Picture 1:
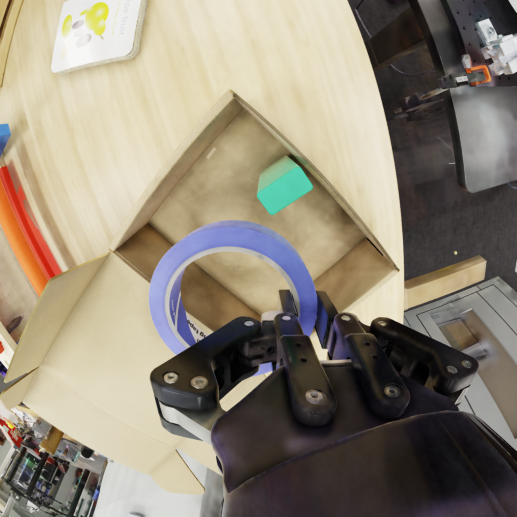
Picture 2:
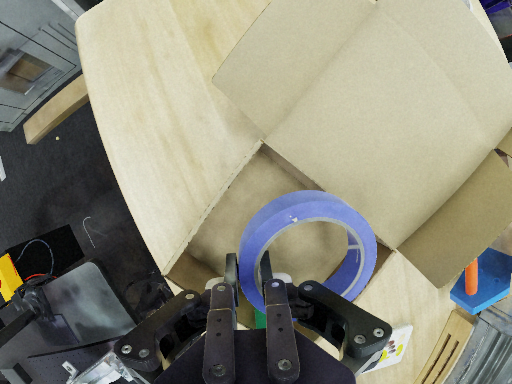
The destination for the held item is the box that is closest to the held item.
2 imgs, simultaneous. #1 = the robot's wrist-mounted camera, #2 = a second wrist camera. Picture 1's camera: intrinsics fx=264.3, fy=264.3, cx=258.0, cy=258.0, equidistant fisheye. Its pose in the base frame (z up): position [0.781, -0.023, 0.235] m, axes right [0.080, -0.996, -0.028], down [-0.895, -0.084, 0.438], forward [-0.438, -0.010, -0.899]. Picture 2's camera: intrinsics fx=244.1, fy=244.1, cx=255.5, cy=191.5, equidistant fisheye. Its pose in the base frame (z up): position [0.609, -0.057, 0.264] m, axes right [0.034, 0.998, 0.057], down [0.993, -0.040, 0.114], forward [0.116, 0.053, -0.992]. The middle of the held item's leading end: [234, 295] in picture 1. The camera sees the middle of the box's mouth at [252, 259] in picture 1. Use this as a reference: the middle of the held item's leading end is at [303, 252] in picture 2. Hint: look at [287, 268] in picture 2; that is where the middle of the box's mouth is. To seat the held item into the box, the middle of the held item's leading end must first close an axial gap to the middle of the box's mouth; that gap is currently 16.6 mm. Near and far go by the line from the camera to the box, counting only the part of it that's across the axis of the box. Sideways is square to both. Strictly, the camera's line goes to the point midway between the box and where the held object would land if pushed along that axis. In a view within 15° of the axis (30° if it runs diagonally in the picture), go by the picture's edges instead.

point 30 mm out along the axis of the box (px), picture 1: [250, 282]

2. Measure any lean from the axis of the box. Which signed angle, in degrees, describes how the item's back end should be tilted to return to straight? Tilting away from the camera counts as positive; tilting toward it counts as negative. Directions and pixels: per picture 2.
-8°

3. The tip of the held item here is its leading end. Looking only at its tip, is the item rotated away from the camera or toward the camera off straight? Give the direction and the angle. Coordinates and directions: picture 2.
Toward the camera, 8°
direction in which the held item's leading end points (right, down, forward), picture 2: [-0.05, -0.27, 0.96]
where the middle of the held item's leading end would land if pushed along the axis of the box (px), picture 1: [237, 283]
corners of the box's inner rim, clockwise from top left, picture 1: [235, 94], [396, 266], [264, 365], [112, 252]
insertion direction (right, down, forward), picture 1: [0.03, -0.44, 0.90]
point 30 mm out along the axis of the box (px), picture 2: [294, 284]
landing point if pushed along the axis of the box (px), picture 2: [299, 246]

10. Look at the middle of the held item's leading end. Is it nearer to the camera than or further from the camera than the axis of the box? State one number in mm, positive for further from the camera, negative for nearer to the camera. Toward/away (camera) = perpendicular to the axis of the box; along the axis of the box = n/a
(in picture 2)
-13.5

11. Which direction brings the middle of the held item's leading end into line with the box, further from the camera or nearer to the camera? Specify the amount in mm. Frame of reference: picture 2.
13.5 mm further
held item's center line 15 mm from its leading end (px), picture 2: [308, 262]

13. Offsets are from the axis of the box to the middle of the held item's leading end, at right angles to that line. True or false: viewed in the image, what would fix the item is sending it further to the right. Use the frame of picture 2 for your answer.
False

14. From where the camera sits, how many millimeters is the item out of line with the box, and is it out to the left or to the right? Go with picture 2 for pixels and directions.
17.8 mm, to the right
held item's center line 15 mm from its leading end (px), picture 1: [232, 306]

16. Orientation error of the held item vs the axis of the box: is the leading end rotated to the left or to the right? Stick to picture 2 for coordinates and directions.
right

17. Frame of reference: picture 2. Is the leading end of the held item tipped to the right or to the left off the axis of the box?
right
